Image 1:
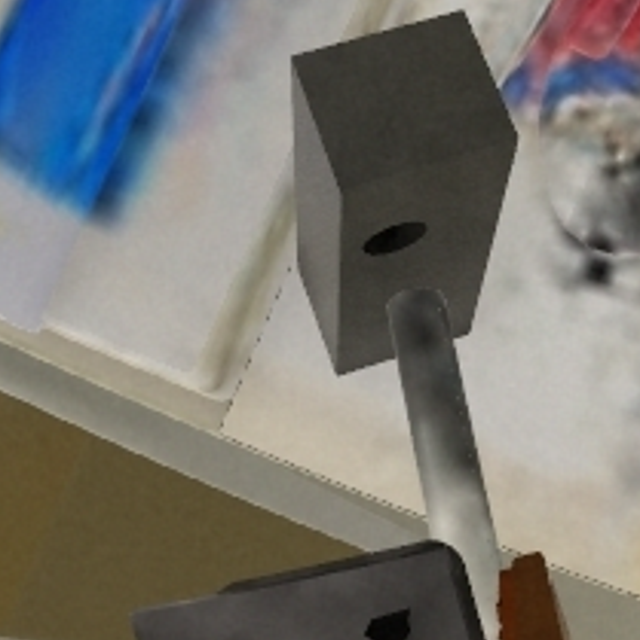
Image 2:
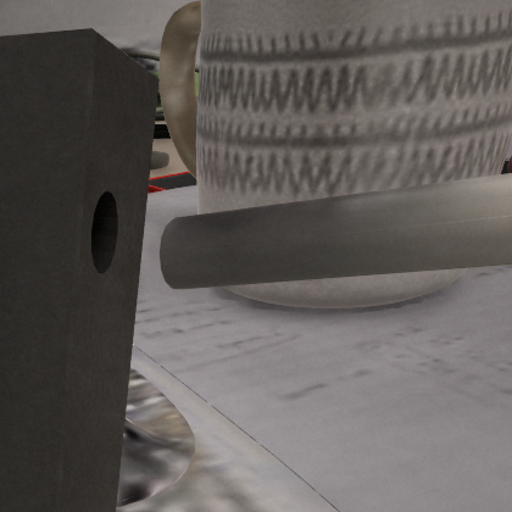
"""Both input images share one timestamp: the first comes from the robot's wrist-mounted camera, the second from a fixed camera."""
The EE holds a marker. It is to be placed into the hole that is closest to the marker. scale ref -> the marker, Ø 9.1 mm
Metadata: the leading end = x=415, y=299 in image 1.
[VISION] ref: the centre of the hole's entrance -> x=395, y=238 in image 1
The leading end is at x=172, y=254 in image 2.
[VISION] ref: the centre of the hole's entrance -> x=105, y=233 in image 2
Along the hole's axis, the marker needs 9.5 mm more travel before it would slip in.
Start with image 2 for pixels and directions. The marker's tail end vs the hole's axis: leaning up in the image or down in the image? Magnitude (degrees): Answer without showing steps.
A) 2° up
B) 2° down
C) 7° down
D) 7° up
D
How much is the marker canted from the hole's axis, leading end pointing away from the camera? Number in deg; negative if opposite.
10
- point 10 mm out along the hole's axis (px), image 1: x=417, y=296
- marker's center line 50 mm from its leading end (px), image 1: x=479, y=609
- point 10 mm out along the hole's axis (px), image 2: x=178, y=235
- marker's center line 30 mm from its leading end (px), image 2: x=427, y=228
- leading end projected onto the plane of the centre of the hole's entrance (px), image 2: x=103, y=252
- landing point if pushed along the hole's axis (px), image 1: x=394, y=244
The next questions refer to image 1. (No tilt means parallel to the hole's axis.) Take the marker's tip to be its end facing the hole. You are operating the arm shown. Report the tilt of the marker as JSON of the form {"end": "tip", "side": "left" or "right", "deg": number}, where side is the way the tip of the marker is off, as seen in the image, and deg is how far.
{"end": "tip", "side": "right", "deg": 9}
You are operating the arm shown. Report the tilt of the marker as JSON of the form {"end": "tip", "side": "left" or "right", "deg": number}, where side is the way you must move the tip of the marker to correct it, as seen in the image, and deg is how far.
{"end": "tip", "side": "left", "deg": 9}
